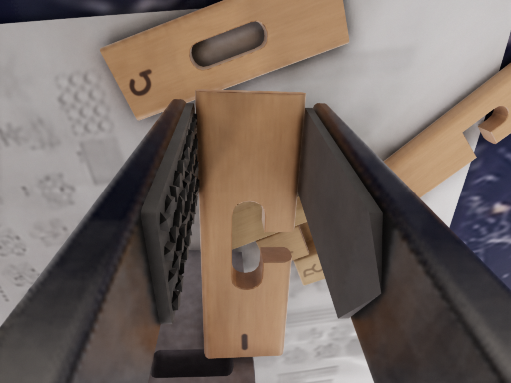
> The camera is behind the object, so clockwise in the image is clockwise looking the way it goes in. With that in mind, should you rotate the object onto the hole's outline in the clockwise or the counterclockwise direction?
Rotate it in the counterclockwise direction.

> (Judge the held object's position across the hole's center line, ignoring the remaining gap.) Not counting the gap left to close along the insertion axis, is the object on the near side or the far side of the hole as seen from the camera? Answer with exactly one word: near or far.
far

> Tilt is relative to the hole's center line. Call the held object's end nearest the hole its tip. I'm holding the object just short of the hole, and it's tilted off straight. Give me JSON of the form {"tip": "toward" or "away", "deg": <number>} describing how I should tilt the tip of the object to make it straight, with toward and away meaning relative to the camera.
{"tip": "away", "deg": 7.1}

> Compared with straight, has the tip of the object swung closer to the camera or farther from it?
closer

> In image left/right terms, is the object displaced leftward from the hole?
No

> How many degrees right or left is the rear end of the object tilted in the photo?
6.1° left.

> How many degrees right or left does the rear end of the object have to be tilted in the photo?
6.1° right.
